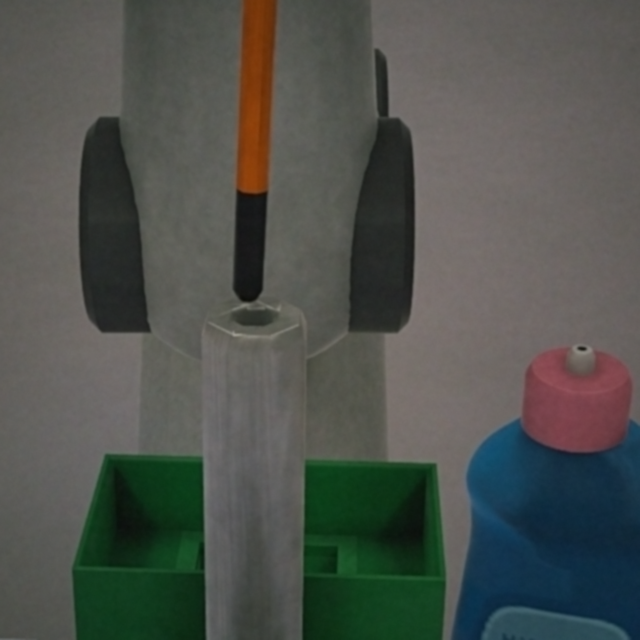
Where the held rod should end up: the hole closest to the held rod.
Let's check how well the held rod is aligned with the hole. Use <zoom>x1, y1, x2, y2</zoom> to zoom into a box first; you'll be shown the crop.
<zoom>170, 210, 330, 370</zoom>
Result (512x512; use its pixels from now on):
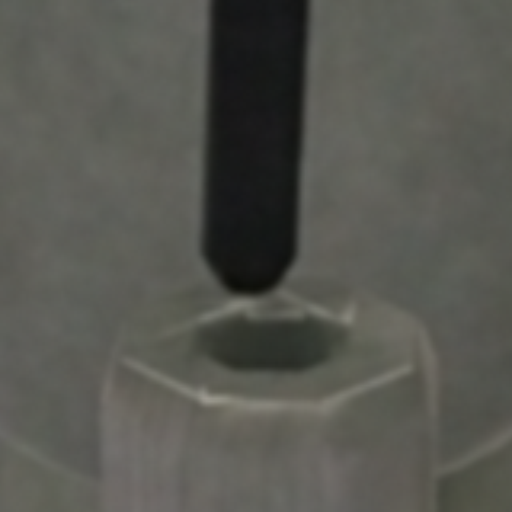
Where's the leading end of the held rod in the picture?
(248, 286)
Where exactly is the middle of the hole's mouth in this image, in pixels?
(270, 336)
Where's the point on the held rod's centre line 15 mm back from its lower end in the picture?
(256, 95)
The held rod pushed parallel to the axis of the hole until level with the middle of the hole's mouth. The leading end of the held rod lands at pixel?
(248, 324)
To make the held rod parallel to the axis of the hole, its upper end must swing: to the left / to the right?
Left
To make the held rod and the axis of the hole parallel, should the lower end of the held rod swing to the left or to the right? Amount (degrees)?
Right, 2°
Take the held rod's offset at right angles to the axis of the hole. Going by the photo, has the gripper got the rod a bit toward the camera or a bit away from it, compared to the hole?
A bit away from the camera, 2.1 mm.
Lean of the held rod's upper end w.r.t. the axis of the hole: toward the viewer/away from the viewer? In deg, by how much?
Away, 1°
